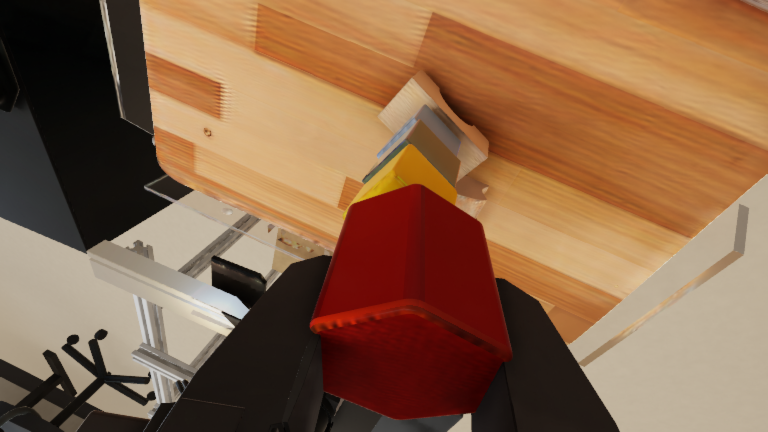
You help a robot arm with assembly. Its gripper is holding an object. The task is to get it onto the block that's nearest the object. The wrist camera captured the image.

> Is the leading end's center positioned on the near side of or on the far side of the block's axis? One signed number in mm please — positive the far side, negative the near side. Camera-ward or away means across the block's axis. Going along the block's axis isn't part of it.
-8.5
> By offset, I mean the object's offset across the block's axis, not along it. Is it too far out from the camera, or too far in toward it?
Too far in toward the camera, 8.5 mm.
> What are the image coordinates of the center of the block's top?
(392, 224)
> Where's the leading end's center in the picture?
(410, 242)
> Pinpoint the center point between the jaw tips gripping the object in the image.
(408, 293)
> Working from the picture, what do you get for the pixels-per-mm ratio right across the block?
2.8
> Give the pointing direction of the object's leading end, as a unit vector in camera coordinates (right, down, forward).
[0.10, -0.58, 0.81]
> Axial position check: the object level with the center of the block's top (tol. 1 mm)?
no
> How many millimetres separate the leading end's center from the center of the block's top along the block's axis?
16.5 mm
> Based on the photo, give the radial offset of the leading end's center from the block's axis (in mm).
11.3 mm
